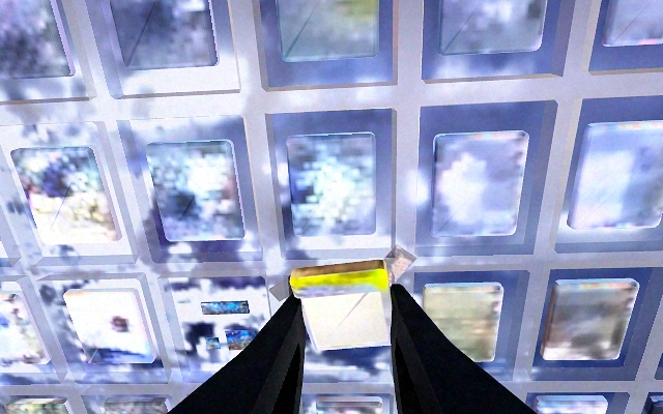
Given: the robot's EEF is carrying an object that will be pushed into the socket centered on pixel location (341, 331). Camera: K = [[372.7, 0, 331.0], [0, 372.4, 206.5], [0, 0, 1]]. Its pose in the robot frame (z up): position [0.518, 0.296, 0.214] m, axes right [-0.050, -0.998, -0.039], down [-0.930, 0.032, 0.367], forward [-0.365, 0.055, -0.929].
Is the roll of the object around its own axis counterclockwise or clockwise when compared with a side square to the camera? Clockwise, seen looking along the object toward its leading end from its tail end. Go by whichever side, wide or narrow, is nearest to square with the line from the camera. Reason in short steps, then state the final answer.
Across its leading end, its midline runs from (303, 305) to (391, 297)
Square to the camera, that would run from (302, 300) to (391, 302)
So it's rolled about 10° counterclockwise
Answer: Counterclockwise
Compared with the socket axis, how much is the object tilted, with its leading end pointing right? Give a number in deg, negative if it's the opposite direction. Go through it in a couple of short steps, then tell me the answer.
Leading end at (346, 301)
10 mm back along its center line: (346, 329)
If it were straight, that would be at (346, 323)
The difference has a component of 0.3 px left
At about 3.66 px/mm, that's 0.3 / 3.66 = 0.1 mm
Its tail end leans asin(0.1 / 10) = 1° that way, so its leading end points right
Answer: 1
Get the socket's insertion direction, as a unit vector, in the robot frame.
[0.00, 0.00, -1.00]
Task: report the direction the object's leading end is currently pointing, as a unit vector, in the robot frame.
[0.23, -0.02, -0.97]
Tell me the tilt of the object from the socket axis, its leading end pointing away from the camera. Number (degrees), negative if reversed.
-13
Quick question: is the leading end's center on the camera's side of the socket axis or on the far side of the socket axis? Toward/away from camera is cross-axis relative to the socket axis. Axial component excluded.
Camera's side
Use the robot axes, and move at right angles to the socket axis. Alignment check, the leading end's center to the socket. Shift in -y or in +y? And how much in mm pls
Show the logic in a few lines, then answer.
Move right ≈ -1.6 mm, along [-0.05, -1.00, 0.00]
Move away from the camera ≈ 21.1 mm, along [-1.00, 0.05, 0.00]
y: -1.6 × -1.0 + 21.1 × 0.05 = 2.7 mm
Answer: 2.7 mm +y
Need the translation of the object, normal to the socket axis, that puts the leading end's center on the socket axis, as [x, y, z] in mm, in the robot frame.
[-21.0, 2.6, 0.0]
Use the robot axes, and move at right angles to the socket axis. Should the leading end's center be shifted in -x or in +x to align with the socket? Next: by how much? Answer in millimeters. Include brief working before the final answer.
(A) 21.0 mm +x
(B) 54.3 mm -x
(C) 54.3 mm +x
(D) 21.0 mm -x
Move right ≈ -1.6 mm, along [-0.05, -1.00, 0.00]
Move away from the camera ≈ 21.1 mm, along [-1.00, 0.05, 0.00]
x: -1.6 × -0.05 + 21.1 × -1.0 = -21.0 mm
Answer: D
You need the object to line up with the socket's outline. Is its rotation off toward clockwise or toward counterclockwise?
It's off toward counterclockwise.
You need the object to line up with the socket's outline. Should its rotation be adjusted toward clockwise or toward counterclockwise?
It should be adjusted toward clockwise.
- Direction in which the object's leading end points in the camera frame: [0.04, -0.57, 0.82]
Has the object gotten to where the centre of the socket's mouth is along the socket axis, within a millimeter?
No
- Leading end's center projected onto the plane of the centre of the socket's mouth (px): (346, 279)
